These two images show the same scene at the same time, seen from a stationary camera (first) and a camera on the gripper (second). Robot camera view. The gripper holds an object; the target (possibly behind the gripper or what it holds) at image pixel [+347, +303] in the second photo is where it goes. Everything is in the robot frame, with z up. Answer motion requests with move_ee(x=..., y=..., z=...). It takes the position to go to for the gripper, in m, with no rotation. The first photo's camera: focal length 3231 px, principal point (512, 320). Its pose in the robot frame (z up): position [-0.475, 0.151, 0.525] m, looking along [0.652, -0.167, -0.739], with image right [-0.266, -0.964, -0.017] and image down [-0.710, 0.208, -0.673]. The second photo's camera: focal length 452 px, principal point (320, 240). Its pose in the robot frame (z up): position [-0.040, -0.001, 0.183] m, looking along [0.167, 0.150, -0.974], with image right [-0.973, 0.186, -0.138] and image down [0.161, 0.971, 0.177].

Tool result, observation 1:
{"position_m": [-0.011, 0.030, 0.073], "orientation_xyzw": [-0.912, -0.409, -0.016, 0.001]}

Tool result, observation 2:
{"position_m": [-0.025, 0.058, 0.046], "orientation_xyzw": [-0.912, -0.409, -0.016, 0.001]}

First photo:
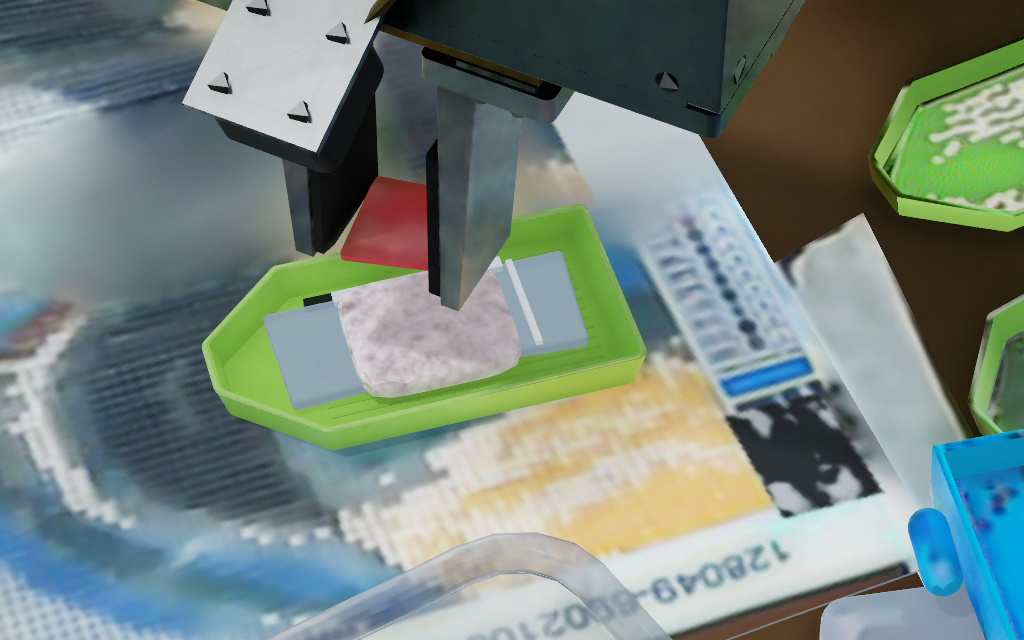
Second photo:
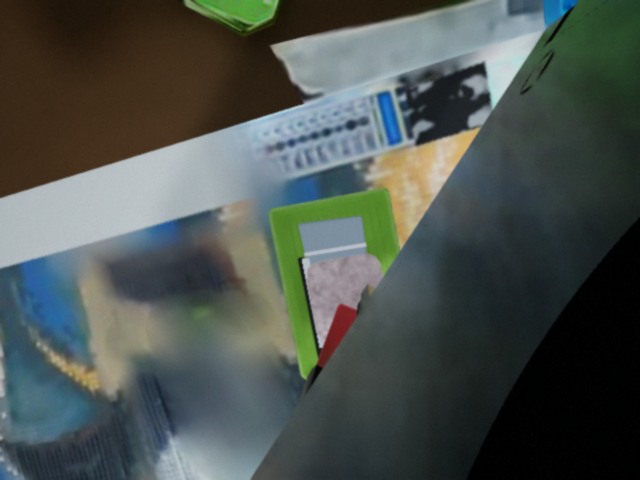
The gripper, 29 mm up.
move_ee(x=-0.025, y=0.058, z=0.075)
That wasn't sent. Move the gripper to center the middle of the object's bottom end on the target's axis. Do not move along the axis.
move_ee(x=-0.018, y=0.054, z=0.046)
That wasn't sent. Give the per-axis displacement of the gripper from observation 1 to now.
[-0.014, 0.028, -0.027]
